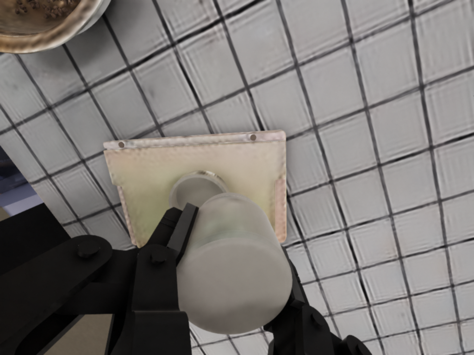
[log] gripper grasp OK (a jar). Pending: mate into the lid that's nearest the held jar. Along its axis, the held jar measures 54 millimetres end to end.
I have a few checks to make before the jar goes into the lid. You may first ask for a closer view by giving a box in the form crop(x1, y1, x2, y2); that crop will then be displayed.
crop(100, 125, 330, 355)
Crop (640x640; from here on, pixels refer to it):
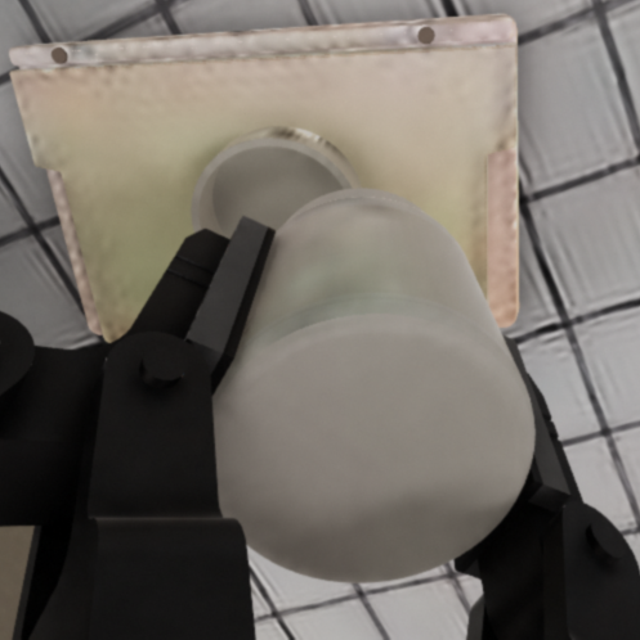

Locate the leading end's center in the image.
(359, 273)

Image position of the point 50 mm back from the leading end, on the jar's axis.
(370, 441)

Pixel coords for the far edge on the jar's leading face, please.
(331, 349)

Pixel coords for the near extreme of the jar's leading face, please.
(390, 192)

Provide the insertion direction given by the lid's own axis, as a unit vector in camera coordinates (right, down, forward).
[0.05, -0.30, 0.95]

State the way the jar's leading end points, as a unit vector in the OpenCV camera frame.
[-0.07, -0.27, 0.96]

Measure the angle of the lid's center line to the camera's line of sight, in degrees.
28°

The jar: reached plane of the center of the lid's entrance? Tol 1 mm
No

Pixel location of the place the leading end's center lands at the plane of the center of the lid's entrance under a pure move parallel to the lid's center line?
(368, 226)

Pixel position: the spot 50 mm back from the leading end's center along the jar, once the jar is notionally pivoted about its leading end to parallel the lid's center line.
(328, 449)

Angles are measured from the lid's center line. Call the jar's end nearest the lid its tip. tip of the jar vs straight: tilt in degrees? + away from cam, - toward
+4°

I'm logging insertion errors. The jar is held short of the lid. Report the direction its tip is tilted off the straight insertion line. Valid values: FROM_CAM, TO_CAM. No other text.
FROM_CAM

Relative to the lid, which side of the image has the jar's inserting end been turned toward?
Left
